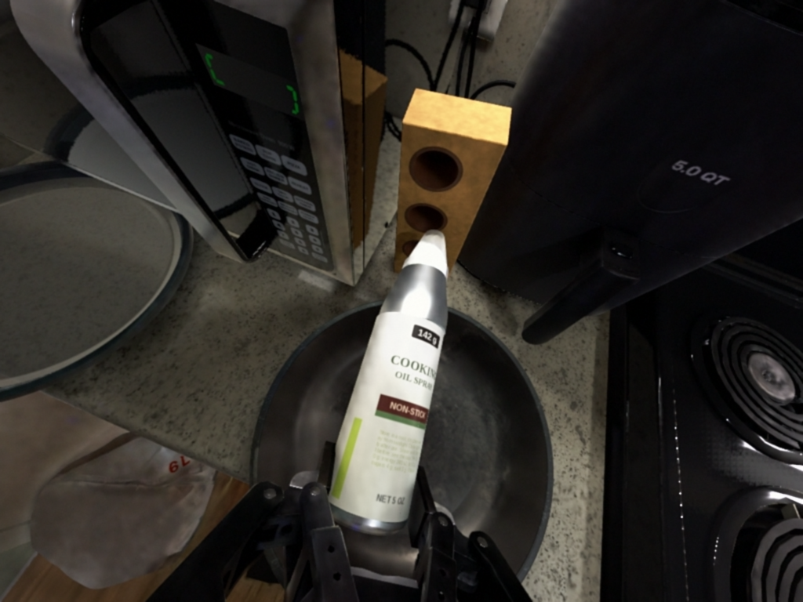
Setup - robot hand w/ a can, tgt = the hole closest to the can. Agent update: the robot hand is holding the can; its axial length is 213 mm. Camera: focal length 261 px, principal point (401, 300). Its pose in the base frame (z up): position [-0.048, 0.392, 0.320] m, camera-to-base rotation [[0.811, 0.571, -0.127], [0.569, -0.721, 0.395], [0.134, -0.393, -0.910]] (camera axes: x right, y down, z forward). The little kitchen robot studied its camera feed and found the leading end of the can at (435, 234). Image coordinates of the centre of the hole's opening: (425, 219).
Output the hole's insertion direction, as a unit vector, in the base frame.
[-0.36, 0.93, 0.00]

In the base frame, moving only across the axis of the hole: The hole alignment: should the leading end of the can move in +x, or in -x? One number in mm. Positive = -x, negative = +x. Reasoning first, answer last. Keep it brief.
Move right ≈ -12.5 mm, along [0.93, 0.36, 0.07]
Move away from the camera ≈ 9.0 mm, along [0.06, 0.02, -1.00]
x: -12.5 × 0.93 + 9.0 × 0.06 = -11.1 mm
Answer: 11.1

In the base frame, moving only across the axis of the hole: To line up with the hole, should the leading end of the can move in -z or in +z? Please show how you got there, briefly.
Move right ≈ -12.5 mm, along [0.93, 0.36, 0.07]
Move away from the camera ≈ 9.0 mm, along [0.06, 0.02, -1.00]
z: -12.5 × 0.07 + 9.0 × -1.0 = -9.9 mm
Answer: -z

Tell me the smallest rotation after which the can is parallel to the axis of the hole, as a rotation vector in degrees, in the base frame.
[0, 0, 1]

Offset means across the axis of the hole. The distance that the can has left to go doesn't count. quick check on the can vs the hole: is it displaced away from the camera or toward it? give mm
toward the camera, 9.0 mm

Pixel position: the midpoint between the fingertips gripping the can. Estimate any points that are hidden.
(371, 463)

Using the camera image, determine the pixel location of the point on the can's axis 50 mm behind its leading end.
(423, 280)

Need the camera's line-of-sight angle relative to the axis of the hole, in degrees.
47 degrees

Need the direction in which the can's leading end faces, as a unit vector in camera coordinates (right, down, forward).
[0.25, -0.87, 0.42]

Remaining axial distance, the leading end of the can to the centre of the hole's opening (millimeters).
23.9 mm

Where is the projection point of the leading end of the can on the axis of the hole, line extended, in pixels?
(420, 237)

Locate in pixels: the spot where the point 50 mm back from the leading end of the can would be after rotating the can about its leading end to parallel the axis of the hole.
(424, 280)

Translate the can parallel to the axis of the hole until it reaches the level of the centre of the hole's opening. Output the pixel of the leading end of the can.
(439, 215)
